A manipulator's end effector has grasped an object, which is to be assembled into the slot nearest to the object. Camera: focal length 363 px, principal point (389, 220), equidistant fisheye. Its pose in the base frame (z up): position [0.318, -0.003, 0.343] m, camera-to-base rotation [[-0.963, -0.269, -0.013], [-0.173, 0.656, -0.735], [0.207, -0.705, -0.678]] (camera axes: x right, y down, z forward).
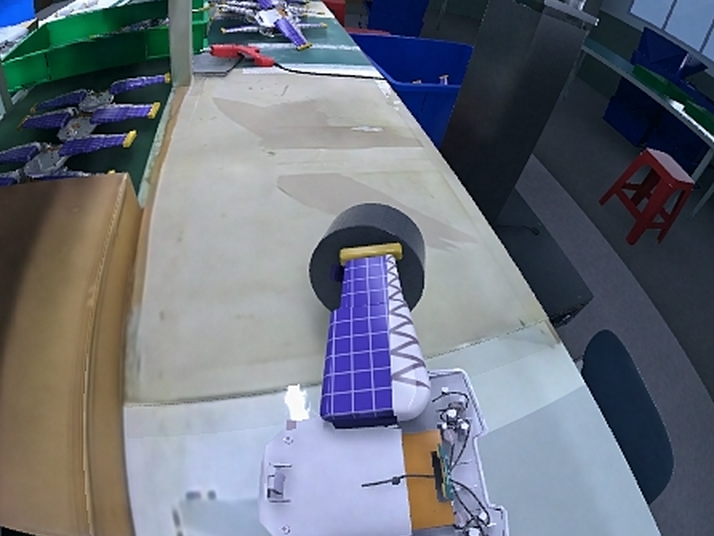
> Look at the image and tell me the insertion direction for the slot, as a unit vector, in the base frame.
[-0.01, -0.94, -0.35]
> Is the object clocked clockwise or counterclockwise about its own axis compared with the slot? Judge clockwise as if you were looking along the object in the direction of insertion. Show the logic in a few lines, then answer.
Across its leading end, its midline runs from (340, 252) to (400, 246)
Matched to the slot, that would run from (340, 246) to (400, 252)
So it's rolled about 15° counterclockwise
Answer: Counterclockwise
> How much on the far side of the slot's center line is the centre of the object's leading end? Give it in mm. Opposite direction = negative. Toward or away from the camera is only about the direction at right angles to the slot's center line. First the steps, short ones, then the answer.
Leading end at (370, 249), slot at (365, 279)
Gap along the axis ≈ 7.4 mm
Pushed straight in, it lands at (372, 244)
Its miss has a component of 35.4 px closer to the camera
Scale that way ≈ 1.23 px/mm
Offset = 35.4 / 1.23 = 28.8 mm
Answer: -28.8
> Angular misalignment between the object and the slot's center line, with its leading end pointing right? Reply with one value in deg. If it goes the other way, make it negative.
-14
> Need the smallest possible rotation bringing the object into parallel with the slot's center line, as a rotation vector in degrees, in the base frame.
[11, 5, -13]
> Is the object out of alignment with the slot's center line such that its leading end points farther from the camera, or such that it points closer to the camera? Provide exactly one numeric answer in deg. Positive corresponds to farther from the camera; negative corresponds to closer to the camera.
-11
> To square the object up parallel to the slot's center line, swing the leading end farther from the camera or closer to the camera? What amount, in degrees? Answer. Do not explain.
Farther, 11 degrees
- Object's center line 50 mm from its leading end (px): (374, 306)
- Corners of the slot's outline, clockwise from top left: (336, 264), (398, 278), (394, 294), (333, 280)
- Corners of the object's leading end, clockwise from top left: (339, 248), (400, 241), (401, 250), (341, 257)
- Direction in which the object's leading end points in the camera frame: [-0.08, -0.58, 0.81]
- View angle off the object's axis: 40 degrees
